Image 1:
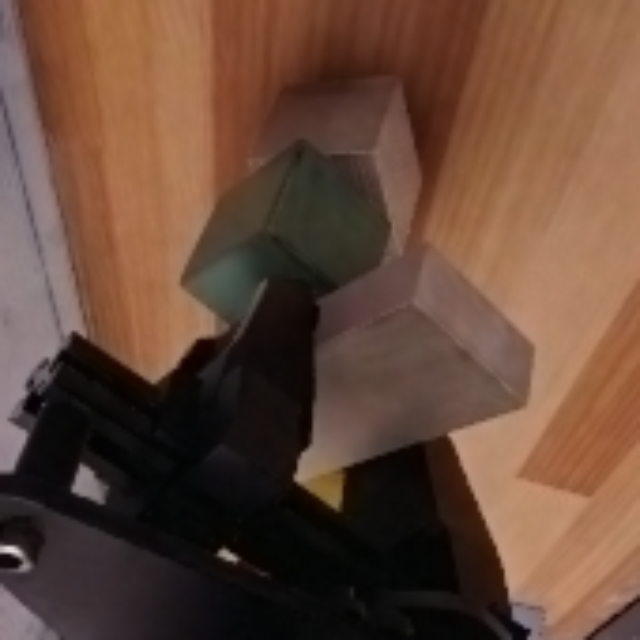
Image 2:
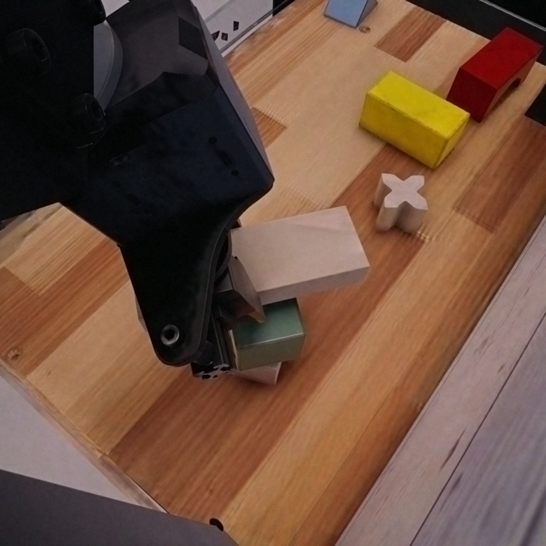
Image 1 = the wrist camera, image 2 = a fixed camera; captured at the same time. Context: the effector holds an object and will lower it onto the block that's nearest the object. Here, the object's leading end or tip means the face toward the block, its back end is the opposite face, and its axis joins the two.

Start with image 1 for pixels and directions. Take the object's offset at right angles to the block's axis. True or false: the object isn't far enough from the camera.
False
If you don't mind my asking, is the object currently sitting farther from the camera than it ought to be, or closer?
farther
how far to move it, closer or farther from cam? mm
closer, 3.6 mm
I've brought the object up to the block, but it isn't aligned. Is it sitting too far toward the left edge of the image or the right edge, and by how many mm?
The right edge, 12.8 mm
